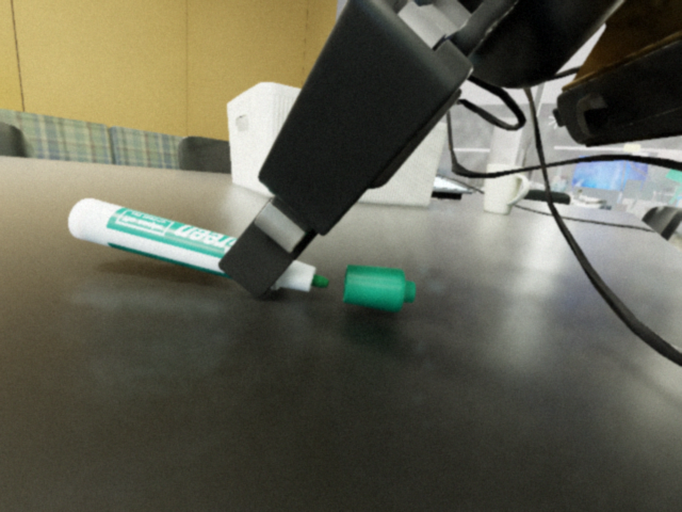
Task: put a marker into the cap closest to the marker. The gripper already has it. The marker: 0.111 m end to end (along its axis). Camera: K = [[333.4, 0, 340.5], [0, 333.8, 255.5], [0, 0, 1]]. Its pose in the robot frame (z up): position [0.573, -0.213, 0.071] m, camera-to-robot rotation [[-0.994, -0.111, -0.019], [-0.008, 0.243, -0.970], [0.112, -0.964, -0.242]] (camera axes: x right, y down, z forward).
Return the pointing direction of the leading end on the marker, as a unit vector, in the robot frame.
[-0.99, 0.07, -0.14]

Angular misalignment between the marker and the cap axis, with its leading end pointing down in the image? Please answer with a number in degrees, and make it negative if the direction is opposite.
9

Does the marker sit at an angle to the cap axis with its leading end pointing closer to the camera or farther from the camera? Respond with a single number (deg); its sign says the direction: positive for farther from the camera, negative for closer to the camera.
-1

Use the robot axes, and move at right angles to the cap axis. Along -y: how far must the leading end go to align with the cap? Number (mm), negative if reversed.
-7

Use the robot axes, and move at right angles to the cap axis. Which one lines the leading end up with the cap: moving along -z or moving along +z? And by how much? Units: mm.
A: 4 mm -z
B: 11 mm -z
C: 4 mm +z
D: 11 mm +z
C
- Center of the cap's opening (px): x=345, y=283
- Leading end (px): x=328, y=284
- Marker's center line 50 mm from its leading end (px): x=218, y=254
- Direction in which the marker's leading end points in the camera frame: [0.97, 0.26, -0.02]
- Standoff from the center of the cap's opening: 7 mm
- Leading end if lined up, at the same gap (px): x=328, y=281
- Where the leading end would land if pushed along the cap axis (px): x=344, y=285
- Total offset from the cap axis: 8 mm
